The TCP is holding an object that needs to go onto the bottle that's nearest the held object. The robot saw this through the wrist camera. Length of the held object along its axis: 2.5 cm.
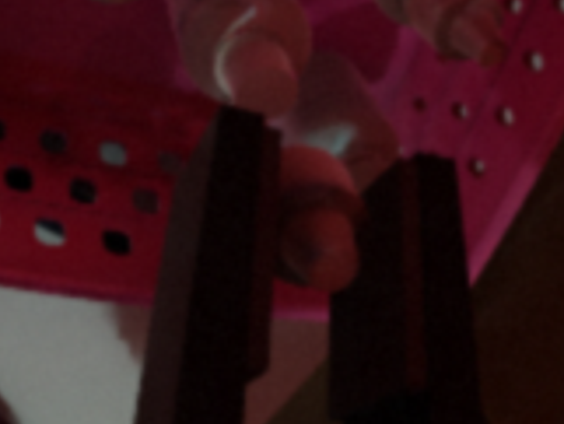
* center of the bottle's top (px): (267, 95)
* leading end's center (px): (294, 198)
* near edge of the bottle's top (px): (256, 69)
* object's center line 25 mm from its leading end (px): (332, 270)
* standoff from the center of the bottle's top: 34.2 mm
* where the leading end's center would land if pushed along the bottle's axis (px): (251, 90)

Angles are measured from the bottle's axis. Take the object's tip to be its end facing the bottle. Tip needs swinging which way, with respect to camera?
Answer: Toward the camera.

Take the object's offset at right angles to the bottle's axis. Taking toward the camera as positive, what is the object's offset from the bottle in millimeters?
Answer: 2.5 mm

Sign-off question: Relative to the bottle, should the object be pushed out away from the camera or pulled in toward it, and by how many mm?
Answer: Out away from the camera, 2.5 mm
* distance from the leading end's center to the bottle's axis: 3.6 mm
